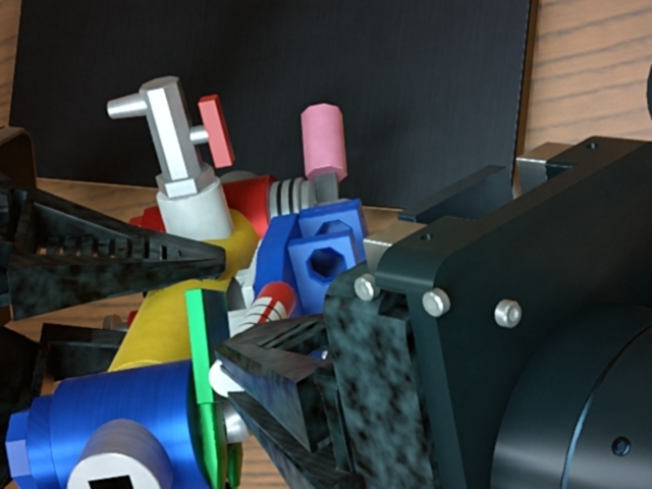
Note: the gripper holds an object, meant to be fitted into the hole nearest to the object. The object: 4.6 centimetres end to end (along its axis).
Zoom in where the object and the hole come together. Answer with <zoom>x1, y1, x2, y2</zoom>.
<zoom>210, 150, 400, 340</zoom>
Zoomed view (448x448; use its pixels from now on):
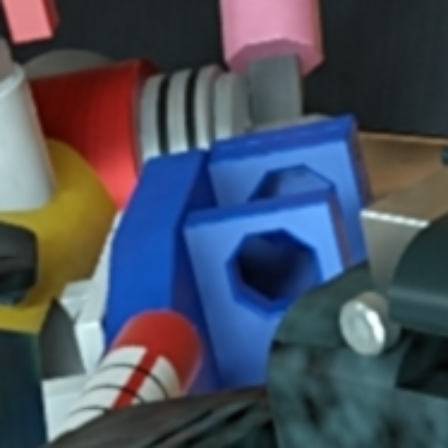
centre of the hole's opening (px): (274, 274)
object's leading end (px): (167, 338)
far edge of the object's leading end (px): (157, 369)
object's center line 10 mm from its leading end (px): (142, 378)
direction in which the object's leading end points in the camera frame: [0.23, -0.38, 0.90]
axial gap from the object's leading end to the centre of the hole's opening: 31.6 mm
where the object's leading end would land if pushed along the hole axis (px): (207, 226)

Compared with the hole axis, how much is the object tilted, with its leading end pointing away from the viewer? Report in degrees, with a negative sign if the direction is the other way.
-3

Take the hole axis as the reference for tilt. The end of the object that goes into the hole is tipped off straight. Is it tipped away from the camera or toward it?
toward

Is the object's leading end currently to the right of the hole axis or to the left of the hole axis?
left

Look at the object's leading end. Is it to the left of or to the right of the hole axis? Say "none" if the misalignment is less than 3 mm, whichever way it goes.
left

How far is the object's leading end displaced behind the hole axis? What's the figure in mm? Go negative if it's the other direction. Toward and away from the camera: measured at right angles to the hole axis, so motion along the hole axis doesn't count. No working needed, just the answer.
-2.9
